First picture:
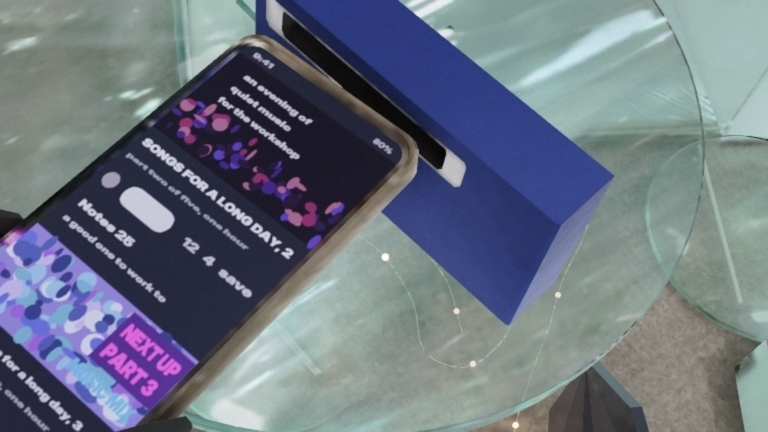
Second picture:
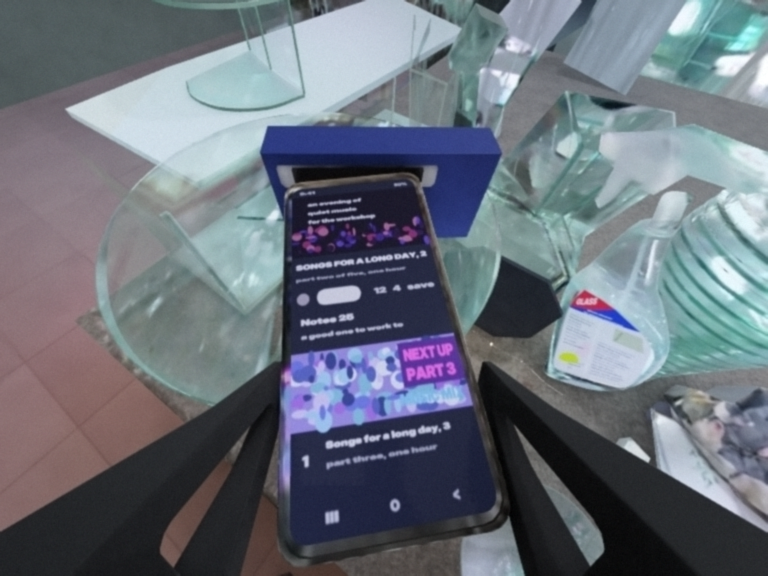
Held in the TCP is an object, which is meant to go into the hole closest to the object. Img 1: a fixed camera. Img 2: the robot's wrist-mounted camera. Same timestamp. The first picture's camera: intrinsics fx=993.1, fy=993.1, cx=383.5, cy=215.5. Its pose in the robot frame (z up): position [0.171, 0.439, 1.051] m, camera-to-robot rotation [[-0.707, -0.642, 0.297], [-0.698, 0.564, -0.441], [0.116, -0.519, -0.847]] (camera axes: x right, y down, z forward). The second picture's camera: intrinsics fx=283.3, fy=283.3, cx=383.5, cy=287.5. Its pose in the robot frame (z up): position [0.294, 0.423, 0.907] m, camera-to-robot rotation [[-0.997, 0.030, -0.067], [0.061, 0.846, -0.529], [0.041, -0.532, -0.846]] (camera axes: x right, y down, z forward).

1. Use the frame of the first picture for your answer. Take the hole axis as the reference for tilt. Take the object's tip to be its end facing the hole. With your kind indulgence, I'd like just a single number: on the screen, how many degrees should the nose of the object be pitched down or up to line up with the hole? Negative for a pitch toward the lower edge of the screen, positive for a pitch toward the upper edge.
-6.4°
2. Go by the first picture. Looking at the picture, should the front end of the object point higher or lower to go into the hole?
lower
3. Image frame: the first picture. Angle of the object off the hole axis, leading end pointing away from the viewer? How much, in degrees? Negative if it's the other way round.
-1.8
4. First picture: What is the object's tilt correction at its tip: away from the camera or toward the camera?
The tip needs 1.8° away from the camera.
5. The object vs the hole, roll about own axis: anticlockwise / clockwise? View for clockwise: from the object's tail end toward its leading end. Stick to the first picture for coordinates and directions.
anticlockwise
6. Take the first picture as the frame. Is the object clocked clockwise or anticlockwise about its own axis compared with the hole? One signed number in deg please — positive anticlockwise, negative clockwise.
2.5
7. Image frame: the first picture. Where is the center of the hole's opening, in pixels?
[360, 89]
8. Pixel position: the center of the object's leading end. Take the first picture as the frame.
[339, 94]
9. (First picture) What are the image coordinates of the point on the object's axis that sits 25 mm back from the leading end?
[285, 143]
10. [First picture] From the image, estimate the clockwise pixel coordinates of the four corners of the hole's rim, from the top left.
[282, 9], [447, 151], [440, 172], [281, 34]
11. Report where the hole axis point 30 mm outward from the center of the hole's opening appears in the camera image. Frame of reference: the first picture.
[290, 140]
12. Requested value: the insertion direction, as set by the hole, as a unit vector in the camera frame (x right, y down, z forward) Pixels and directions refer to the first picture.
[0.70, -0.56, 0.44]
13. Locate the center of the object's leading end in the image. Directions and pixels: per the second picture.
[353, 184]
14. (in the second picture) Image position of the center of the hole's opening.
[359, 176]
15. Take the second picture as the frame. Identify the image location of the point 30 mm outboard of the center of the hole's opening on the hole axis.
[359, 214]
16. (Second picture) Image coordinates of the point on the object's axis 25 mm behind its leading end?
[357, 218]
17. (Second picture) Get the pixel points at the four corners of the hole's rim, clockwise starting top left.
[290, 167], [424, 167], [421, 185], [295, 185]
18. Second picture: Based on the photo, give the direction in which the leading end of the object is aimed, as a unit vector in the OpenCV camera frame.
[-0.14, -0.88, 0.45]
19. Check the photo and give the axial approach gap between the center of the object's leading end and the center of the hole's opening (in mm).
6.0
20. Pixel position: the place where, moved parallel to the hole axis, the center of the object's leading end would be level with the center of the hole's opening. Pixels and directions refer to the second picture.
[353, 177]
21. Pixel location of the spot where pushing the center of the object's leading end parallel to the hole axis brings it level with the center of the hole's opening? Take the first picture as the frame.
[352, 84]
